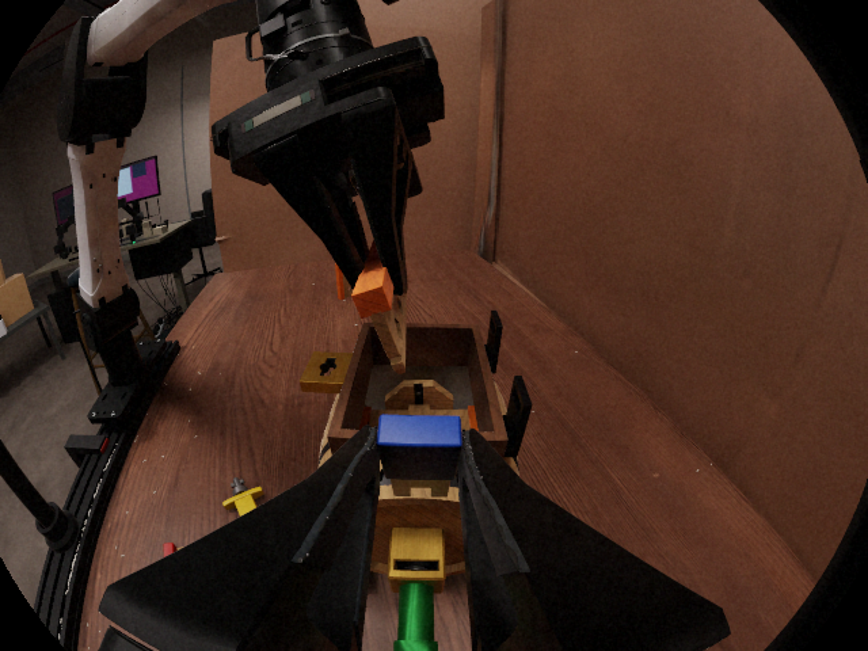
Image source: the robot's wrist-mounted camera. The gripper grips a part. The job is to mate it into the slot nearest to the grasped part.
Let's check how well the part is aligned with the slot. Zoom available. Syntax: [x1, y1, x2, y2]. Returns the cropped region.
[320, 331, 640, 651]
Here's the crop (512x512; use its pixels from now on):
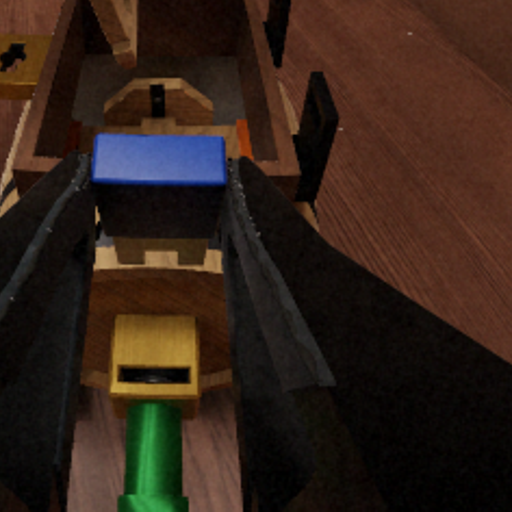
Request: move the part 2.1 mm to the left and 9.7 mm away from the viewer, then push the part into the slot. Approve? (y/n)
No. That move goes the wrong way. Tilt the part's rear end 13 deg away from the viewer, pivoting on its bottom. Shift the part 2.1 mm to the left and 9.7 mm toward the viewer. Then slide it straight in.
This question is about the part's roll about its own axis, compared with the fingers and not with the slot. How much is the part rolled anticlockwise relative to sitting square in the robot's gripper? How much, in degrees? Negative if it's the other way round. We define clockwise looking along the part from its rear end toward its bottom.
1
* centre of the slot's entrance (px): (154, 374)
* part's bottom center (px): (161, 261)
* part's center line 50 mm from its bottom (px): (159, 160)
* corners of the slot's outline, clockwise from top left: (119, 365), (189, 367), (189, 382), (118, 381)
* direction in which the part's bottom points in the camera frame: [-0.03, 0.74, 0.67]
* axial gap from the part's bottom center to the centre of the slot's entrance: 53.9 mm
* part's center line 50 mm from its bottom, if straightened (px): (162, 109)
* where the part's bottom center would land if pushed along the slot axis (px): (160, 347)
